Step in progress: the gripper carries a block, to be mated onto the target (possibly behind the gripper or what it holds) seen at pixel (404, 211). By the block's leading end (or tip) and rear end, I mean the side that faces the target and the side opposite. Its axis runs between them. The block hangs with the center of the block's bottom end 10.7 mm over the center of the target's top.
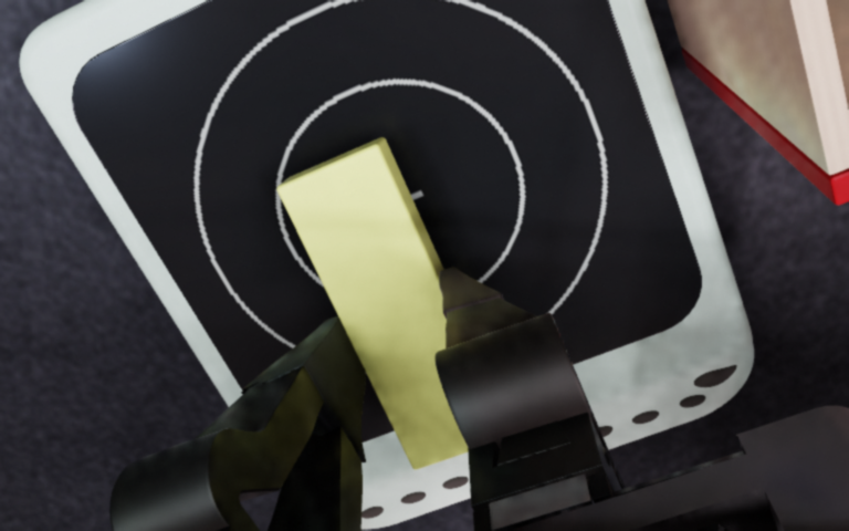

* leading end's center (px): [402, 300]
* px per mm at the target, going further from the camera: 3.7
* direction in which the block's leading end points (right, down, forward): [0.09, -0.30, 0.95]
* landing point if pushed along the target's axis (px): [403, 282]
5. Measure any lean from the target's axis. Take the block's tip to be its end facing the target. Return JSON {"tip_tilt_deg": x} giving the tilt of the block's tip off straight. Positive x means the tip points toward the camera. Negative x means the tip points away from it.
{"tip_tilt_deg": -6.3}
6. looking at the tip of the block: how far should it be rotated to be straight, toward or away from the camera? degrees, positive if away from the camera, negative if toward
-6.3°
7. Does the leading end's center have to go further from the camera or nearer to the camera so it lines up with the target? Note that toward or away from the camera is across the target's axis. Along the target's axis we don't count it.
nearer
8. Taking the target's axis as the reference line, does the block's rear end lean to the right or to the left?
left
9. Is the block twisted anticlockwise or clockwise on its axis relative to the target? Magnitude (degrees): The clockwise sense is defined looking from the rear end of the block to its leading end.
anticlockwise, 0.2 degrees
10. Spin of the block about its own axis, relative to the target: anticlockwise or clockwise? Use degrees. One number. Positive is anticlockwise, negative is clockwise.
0.2
